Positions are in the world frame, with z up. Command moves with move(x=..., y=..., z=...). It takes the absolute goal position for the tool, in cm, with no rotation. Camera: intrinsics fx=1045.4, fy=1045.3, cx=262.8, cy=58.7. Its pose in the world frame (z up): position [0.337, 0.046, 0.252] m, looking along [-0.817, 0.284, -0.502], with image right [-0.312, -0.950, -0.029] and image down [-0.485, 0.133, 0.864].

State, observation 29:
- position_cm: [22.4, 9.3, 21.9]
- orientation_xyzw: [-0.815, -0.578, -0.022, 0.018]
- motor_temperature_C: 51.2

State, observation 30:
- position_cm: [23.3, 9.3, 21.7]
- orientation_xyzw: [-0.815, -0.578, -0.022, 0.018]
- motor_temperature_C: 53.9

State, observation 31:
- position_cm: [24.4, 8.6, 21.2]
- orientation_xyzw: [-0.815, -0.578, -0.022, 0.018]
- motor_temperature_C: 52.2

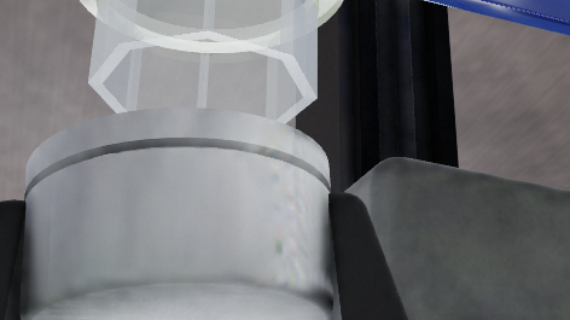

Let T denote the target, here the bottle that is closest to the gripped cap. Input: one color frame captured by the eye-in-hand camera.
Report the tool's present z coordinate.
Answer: 21.2
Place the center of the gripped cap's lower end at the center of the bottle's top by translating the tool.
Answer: move(x=24.3, y=8.4, z=20.2)
